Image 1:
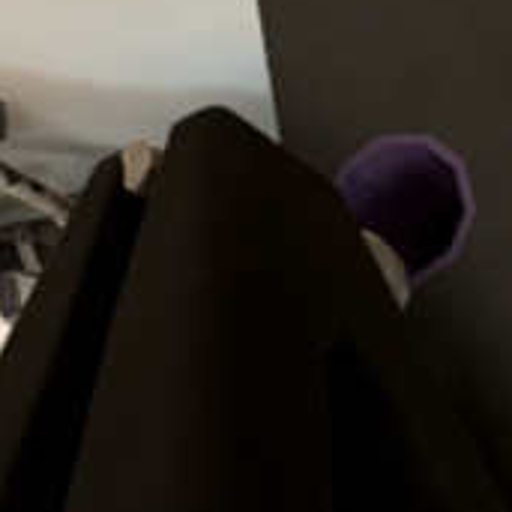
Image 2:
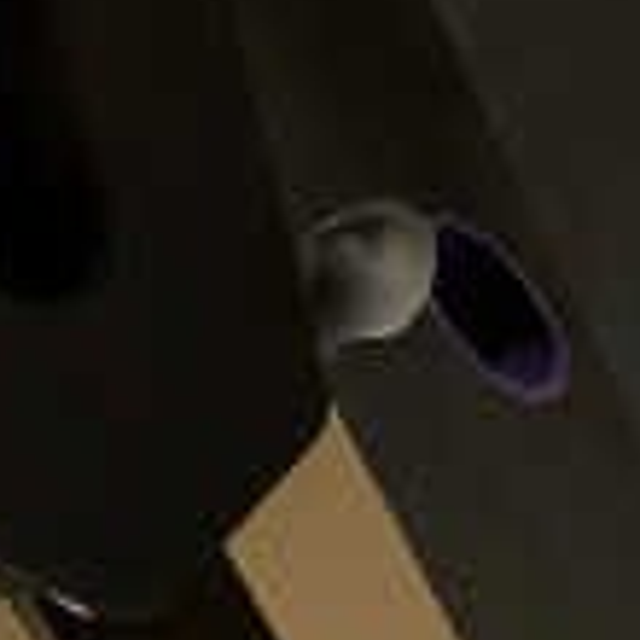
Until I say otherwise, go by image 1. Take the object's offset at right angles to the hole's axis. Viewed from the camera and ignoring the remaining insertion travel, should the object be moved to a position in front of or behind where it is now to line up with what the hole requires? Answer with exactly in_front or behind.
behind
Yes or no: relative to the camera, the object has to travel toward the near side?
No
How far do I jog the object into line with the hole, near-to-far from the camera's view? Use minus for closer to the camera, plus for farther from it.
+4 mm
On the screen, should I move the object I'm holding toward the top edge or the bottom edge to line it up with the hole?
top
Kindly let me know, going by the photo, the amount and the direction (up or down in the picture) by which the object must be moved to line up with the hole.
Up, 6 mm
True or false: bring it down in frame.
False
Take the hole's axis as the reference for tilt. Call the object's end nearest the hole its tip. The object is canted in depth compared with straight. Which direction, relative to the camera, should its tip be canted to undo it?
Away from the camera
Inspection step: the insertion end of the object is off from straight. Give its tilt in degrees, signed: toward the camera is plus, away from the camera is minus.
12.4°
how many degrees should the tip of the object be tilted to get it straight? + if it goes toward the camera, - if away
-12.4°
